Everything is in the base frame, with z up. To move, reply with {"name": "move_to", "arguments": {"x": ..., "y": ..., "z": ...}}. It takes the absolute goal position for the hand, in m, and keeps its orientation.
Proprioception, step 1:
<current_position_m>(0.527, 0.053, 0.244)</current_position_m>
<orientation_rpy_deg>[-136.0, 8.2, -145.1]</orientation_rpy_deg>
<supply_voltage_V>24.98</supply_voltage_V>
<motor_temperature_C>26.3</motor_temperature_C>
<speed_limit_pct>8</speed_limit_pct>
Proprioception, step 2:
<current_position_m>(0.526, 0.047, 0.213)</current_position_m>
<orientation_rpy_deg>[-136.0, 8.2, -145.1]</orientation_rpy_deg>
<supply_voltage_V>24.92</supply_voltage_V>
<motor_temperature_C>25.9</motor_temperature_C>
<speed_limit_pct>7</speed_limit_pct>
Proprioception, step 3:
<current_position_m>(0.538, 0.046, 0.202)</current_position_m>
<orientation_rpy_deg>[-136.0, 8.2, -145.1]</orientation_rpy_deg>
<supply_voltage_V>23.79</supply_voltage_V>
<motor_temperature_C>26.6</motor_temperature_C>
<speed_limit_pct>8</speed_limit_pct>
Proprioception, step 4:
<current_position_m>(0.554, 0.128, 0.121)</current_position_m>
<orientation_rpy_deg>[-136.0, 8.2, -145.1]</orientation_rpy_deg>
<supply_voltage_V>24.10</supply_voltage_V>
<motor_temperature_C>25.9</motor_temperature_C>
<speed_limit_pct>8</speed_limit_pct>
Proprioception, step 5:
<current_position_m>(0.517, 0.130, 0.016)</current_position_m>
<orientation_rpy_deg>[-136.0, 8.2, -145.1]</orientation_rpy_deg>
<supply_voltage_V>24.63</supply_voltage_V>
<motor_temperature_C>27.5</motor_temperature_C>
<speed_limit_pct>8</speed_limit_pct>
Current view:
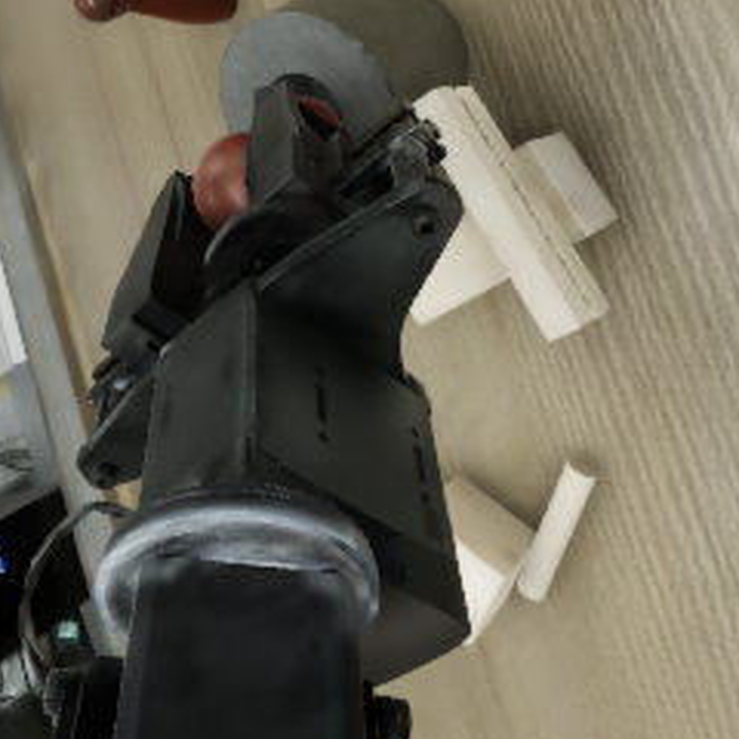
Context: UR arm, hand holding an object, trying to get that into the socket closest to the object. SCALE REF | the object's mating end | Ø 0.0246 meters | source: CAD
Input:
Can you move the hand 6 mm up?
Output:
{"name": "move_to", "arguments": {"x": 0.517, "y": 0.130, "z": 0.022}}
